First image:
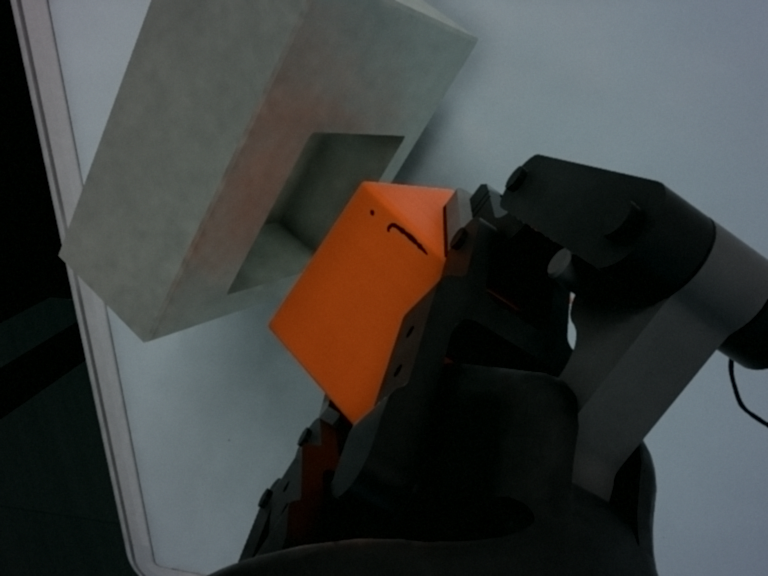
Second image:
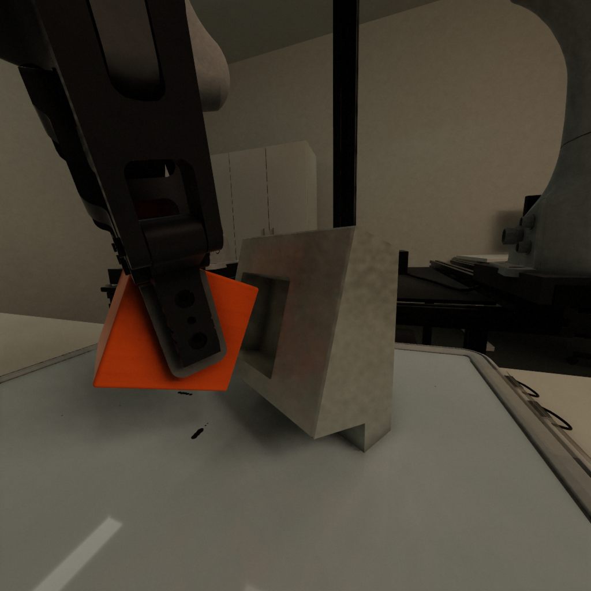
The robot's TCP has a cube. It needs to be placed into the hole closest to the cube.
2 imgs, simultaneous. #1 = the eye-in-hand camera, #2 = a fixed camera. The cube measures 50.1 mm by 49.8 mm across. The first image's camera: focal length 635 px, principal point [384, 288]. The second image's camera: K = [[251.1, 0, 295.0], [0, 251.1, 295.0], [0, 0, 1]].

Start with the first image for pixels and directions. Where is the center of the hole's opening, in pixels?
[321, 210]

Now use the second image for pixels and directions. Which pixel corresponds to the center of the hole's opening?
[254, 318]

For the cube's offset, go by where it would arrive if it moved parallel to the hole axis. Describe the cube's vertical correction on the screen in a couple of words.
Move it up

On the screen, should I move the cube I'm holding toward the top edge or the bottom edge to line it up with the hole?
top

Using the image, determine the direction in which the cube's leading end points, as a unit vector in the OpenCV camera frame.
[0.75, 0.26, 0.61]

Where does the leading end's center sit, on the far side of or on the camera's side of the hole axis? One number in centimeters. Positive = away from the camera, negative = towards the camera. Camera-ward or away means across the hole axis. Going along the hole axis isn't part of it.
0.56

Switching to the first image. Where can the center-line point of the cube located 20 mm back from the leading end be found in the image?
[410, 300]

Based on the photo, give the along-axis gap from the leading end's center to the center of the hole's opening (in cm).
1.51 cm

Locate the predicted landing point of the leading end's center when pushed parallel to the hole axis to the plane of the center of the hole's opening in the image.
[326, 221]

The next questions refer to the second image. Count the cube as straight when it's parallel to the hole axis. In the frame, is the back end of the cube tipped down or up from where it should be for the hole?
up

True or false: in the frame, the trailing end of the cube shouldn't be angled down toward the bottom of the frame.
False

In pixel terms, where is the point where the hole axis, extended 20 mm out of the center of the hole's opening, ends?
[221, 315]

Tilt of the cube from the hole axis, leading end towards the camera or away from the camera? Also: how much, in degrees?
towards, 1°

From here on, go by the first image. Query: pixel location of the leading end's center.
[363, 252]

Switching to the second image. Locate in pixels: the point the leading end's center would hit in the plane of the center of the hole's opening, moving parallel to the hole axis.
[248, 328]

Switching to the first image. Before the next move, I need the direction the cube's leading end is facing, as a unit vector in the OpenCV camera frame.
[-0.66, -0.67, 0.33]

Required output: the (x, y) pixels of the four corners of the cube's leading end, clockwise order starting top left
[361, 178], [451, 188], [364, 305], [264, 326]

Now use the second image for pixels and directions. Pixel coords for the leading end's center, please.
[224, 326]

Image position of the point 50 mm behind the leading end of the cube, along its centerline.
[114, 304]

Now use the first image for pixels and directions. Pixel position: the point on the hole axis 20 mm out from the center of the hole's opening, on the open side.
[372, 254]

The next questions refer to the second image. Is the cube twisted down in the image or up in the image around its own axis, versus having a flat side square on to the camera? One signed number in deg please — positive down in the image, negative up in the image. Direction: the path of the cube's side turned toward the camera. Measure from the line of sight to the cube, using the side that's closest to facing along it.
10

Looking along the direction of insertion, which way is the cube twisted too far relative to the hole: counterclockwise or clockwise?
clockwise

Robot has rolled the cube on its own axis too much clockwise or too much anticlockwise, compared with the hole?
clockwise
